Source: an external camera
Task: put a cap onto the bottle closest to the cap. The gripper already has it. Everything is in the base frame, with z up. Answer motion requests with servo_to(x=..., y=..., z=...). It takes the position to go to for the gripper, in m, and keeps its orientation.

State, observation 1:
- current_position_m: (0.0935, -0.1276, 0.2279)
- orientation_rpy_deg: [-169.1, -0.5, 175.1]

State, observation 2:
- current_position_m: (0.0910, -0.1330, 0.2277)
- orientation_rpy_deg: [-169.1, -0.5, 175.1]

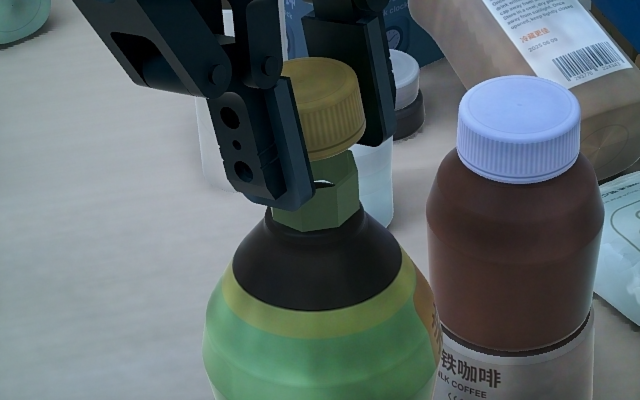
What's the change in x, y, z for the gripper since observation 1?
(-0.0025, -0.0054, -0.0002)
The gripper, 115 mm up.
servo_to(x=0.0910, y=-0.1330, z=0.3427)
